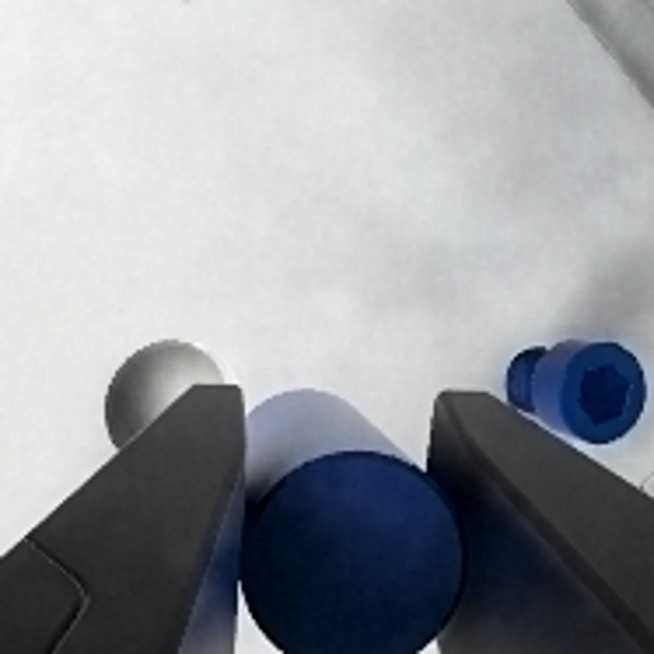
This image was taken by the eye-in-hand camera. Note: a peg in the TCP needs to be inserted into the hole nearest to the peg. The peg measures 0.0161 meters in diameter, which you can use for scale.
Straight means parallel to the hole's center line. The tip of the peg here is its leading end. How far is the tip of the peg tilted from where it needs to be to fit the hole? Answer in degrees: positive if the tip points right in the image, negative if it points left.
+12°
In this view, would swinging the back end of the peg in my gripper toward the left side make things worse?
Yes
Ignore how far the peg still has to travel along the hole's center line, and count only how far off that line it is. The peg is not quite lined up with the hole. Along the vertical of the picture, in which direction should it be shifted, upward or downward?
Upward
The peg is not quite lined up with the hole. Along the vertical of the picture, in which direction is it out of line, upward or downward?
Downward
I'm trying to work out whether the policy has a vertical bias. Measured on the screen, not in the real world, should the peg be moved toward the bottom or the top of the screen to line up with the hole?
Top
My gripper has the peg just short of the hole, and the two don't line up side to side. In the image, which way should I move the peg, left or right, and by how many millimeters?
Left, 7.7 mm
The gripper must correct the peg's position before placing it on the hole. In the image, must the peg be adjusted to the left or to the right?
To the left
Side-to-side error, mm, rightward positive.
7.7 mm
